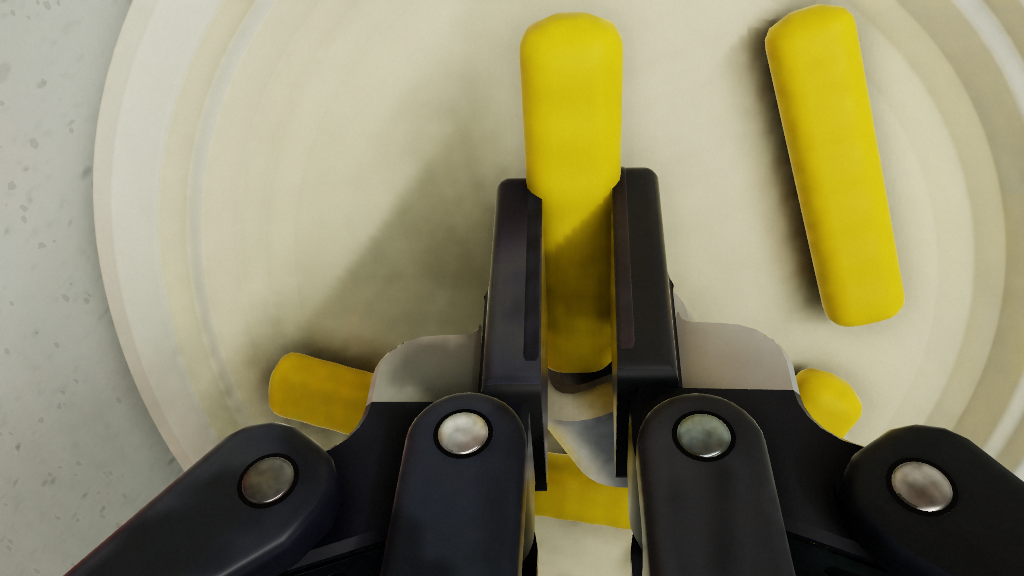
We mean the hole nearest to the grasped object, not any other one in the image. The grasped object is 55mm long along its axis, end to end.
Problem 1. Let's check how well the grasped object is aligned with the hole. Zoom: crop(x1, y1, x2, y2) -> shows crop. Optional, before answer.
crop(330, 10, 830, 510)
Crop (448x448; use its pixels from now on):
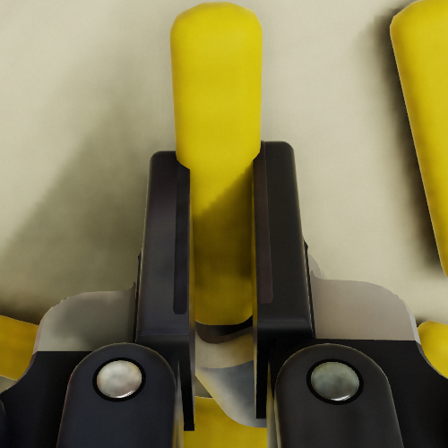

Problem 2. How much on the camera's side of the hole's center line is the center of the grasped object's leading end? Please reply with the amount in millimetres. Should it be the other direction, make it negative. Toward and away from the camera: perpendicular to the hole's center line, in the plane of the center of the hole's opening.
1.2

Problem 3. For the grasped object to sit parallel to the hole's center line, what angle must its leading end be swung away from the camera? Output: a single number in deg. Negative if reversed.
-11

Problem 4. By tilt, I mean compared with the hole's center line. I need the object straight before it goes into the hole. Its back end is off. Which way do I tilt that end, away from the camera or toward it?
Away from the camera.

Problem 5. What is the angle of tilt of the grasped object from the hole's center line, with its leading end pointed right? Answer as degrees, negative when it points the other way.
-25

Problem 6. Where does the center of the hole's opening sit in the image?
[244, 303]

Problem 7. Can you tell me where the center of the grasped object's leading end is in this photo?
[220, 315]

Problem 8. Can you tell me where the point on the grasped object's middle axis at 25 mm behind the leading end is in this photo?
[218, 196]

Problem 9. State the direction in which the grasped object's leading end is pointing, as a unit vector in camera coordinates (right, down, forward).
[0.06, 0.80, 0.60]

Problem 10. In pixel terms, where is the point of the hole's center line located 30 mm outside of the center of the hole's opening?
[158, 176]

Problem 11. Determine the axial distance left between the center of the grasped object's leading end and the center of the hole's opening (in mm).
1.7

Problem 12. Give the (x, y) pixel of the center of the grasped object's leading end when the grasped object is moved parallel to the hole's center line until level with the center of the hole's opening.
[225, 321]

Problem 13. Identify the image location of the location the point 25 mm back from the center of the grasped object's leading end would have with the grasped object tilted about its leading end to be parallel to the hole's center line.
[146, 211]
